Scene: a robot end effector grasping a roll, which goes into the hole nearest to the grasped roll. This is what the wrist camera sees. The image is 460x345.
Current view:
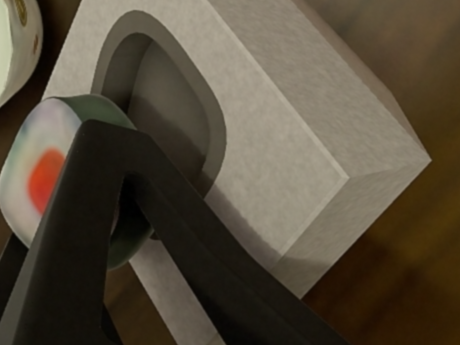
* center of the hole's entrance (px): [145, 128]
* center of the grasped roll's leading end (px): [103, 183]
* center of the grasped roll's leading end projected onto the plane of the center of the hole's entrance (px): [155, 174]
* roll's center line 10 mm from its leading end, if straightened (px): [63, 190]
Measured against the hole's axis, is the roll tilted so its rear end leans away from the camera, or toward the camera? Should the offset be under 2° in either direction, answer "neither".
toward
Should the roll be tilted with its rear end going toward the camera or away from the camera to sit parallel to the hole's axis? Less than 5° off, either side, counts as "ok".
away
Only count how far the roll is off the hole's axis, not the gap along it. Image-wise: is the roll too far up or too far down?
Too far down
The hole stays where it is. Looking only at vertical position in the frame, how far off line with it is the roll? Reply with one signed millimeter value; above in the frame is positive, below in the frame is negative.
-10 mm
